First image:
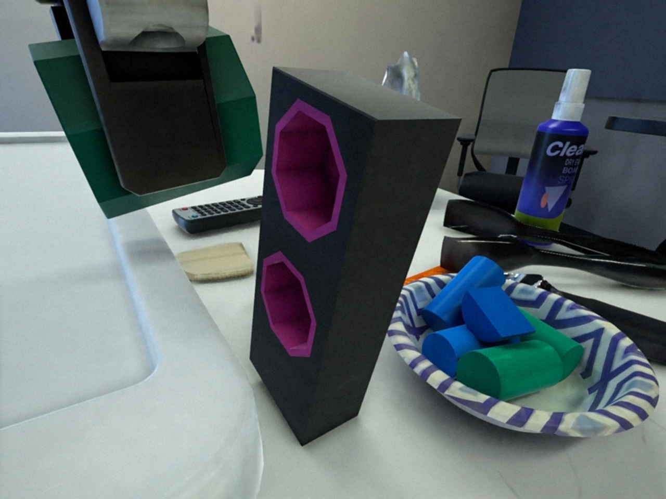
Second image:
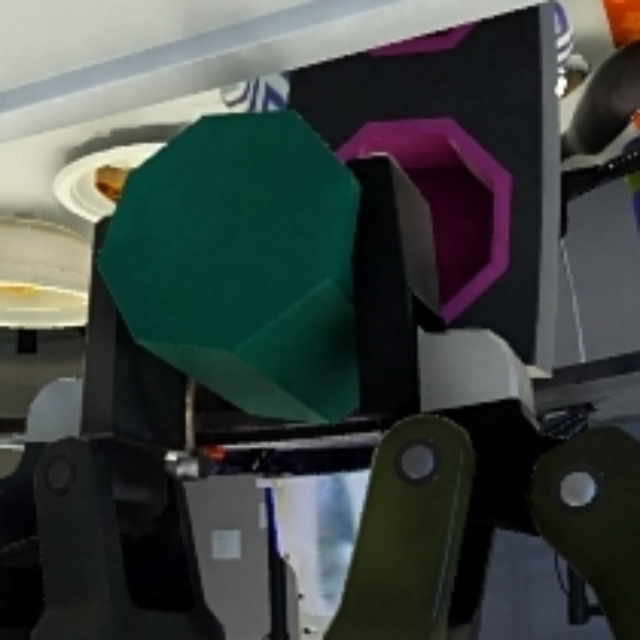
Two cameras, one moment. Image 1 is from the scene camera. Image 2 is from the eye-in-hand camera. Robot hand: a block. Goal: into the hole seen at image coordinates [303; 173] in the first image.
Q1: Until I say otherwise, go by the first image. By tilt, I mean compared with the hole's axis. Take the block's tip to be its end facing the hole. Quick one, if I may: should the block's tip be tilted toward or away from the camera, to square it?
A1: Away
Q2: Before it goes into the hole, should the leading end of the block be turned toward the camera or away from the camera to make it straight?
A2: away
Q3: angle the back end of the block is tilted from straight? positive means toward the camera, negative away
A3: -4.3°
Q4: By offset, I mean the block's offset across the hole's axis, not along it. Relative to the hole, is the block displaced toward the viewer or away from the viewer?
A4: Toward the viewer
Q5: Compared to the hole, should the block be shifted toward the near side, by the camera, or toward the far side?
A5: Toward the far side, 14.1 mm.
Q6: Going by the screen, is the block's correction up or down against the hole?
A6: The correction is down on the screen.
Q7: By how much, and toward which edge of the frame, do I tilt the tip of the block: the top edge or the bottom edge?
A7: 11.3° toward the bottom edge
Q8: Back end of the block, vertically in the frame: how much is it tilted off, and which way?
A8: 11.3°, down
